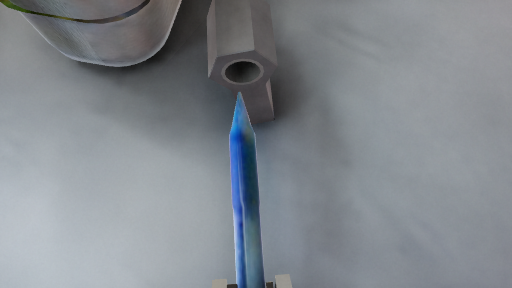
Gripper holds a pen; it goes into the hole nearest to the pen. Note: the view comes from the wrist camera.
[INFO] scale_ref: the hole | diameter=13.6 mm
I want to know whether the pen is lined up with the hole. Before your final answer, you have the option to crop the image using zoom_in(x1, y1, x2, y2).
zoom_in(150, 20, 280, 150)
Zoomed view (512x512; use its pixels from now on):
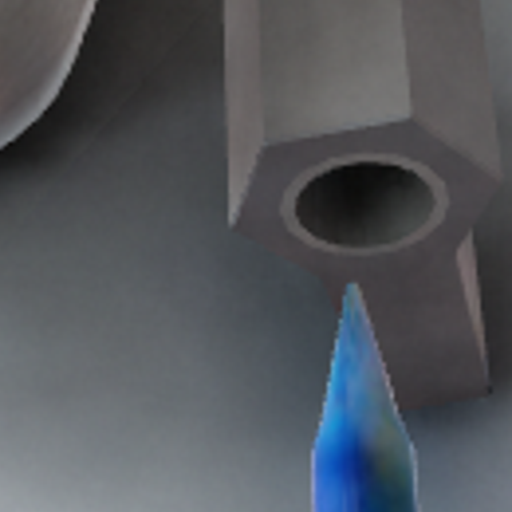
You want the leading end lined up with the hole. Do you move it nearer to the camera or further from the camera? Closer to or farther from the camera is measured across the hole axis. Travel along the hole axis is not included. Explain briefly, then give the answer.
Leading end at [352, 285], hole at [365, 206]
Gap along the axis ≈ 7.5 mm
Pushed straight in, it lands at [348, 222]
Its miss has a component of 14.6 px further from the camera
Scale that way ≈ 6.04 px/mm
Offset = 14.6 / 6.04 = 2.4 mm
Answer: Nearer
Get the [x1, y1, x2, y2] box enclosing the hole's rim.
[294, 162, 435, 247]
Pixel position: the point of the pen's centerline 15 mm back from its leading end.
[361, 422]
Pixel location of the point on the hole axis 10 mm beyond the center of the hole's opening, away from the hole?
[371, 292]
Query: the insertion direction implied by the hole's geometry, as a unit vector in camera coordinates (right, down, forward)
[-0.08, -0.90, 0.42]
